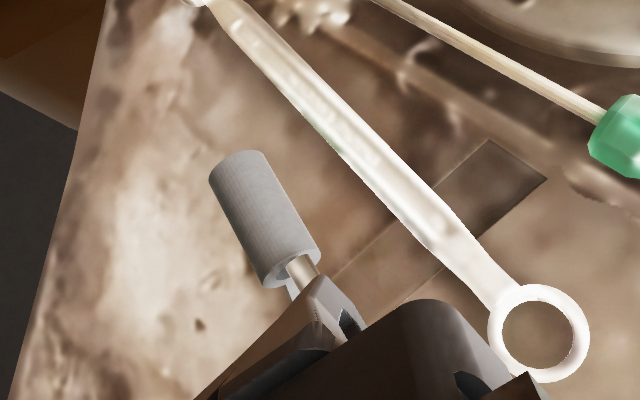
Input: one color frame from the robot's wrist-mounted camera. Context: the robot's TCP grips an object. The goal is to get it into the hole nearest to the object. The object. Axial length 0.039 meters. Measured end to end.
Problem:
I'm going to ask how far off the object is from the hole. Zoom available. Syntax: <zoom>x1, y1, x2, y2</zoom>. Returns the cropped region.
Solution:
<zoom>240, 190, 340, 290</zoom>
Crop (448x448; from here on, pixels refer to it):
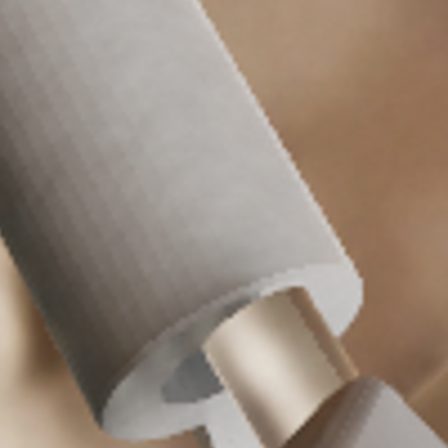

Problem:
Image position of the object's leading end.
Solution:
[254, 320]

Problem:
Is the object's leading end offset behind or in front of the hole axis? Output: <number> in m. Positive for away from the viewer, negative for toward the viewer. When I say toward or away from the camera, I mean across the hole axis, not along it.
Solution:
-0.013

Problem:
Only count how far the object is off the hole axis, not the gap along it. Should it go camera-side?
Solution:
No.

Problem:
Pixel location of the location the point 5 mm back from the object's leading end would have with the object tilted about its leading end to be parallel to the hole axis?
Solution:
[290, 384]

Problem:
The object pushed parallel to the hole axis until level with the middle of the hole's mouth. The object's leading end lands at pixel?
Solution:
[235, 285]

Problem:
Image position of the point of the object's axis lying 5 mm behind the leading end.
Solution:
[293, 384]

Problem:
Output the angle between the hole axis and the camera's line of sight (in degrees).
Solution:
71°

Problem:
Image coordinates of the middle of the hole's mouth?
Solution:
[233, 358]

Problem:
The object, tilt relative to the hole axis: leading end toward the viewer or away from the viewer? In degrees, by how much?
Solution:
toward, 4°
